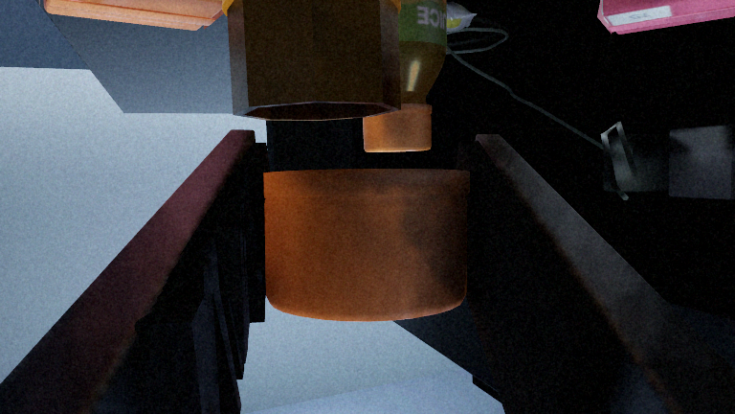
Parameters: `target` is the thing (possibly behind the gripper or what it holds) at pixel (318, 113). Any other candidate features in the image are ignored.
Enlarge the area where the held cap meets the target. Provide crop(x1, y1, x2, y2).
crop(170, 0, 580, 410)
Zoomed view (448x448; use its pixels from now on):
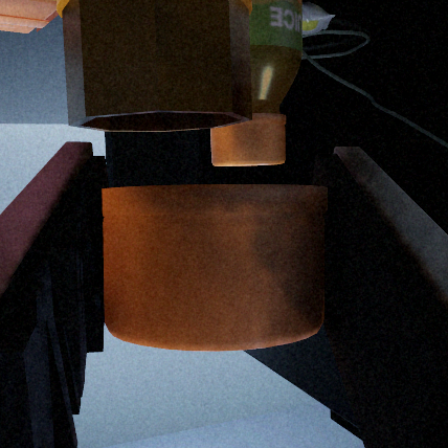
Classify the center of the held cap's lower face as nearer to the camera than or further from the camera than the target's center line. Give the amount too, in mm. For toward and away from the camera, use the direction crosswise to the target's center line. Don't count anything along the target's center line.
nearer, 3 mm
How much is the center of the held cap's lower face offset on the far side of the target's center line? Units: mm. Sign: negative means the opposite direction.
-3
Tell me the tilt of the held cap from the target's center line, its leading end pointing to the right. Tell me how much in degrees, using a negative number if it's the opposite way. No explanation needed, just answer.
1
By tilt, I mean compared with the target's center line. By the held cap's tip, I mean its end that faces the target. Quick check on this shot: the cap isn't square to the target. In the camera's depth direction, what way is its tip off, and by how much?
Away from the camera, 3°
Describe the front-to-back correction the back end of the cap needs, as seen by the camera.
Leaning away from the camera
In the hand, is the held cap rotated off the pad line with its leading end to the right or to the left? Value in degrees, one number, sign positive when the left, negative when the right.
2
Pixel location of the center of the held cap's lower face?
(212, 189)
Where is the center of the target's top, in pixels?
(162, 123)
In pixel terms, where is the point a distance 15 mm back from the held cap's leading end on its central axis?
(214, 297)
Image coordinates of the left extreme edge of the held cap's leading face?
(99, 190)
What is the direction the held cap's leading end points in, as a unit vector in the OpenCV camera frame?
[-0.01, -1.00, -0.03]
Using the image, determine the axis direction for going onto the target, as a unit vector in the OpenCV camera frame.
[-0.03, -1.00, -0.08]
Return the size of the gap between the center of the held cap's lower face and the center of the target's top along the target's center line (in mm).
9 mm
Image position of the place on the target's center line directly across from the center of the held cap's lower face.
(165, 190)
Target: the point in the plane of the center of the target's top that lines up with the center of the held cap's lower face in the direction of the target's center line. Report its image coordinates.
(210, 120)
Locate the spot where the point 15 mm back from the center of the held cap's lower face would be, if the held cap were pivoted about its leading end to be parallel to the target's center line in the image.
(216, 296)
